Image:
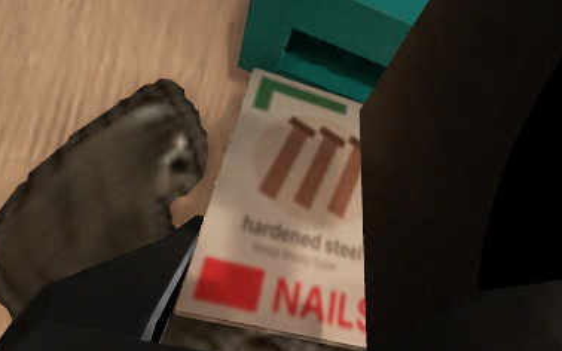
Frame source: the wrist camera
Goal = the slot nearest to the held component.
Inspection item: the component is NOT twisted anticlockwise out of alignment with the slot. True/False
True

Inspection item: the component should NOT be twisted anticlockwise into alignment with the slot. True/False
False

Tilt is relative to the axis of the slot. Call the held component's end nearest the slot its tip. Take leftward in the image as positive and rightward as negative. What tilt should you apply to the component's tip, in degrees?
-5.1°

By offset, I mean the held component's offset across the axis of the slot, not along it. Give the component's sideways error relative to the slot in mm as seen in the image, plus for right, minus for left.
-13.4 mm

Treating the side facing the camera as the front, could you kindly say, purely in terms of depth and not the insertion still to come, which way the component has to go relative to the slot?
Toward the front

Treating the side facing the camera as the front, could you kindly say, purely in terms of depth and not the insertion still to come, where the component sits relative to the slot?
Behind it
